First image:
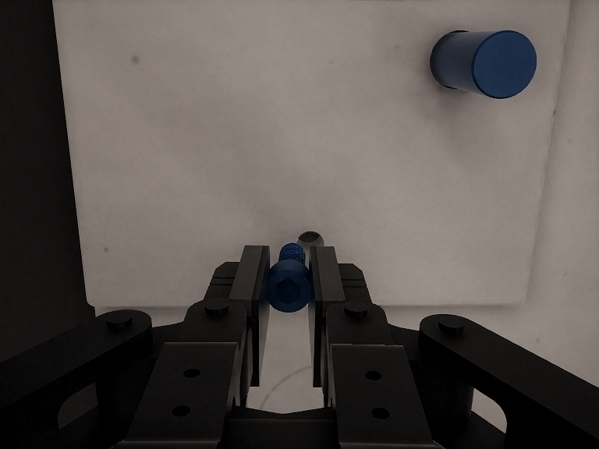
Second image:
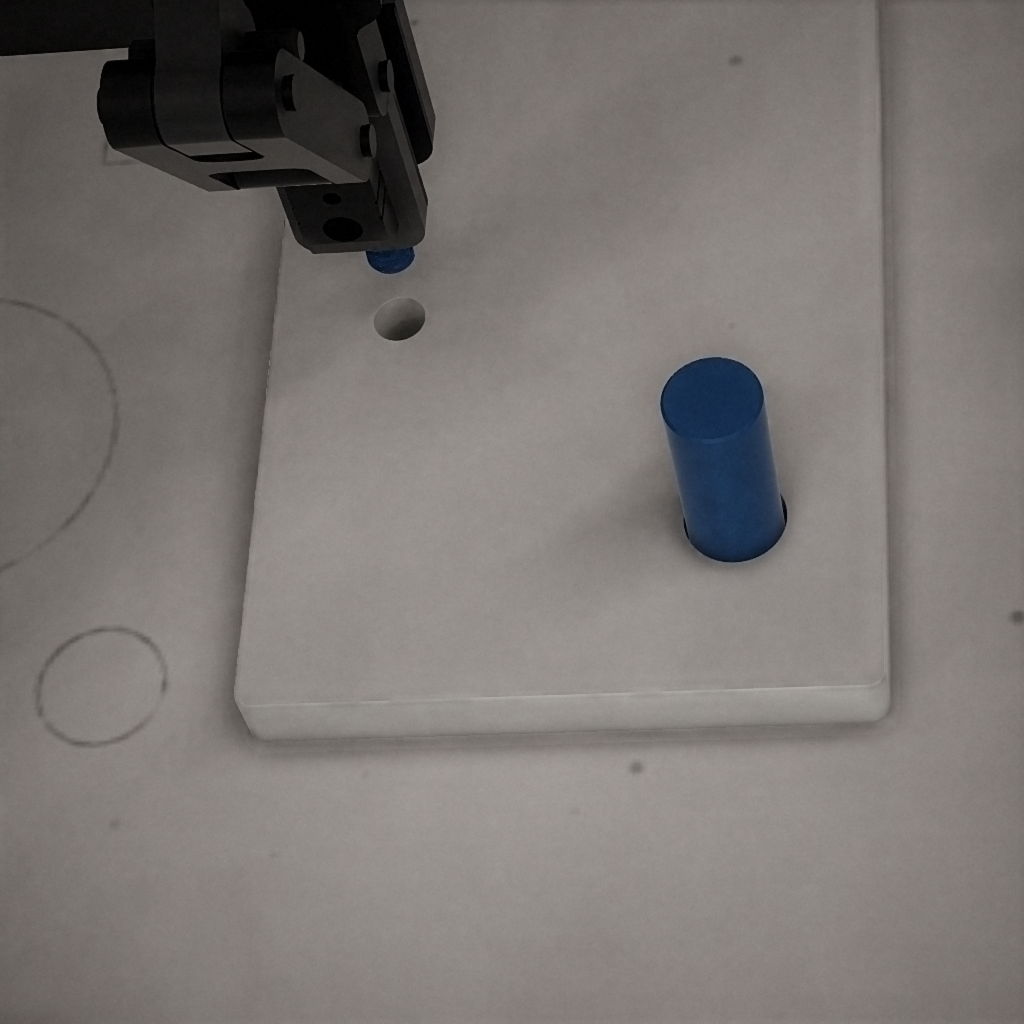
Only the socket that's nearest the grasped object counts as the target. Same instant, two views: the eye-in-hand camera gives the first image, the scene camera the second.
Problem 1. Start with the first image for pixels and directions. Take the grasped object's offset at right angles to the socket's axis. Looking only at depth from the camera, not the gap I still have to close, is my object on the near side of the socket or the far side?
It's on the near side.

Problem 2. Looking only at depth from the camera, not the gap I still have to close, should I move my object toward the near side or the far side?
Toward the far side.

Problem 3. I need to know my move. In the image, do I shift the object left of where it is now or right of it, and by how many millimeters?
Right of it, 6.1 mm

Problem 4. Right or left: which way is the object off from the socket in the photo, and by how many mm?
Left, 6.1 mm

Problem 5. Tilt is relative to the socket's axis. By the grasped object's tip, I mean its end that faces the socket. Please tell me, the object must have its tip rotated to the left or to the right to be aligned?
To the left.
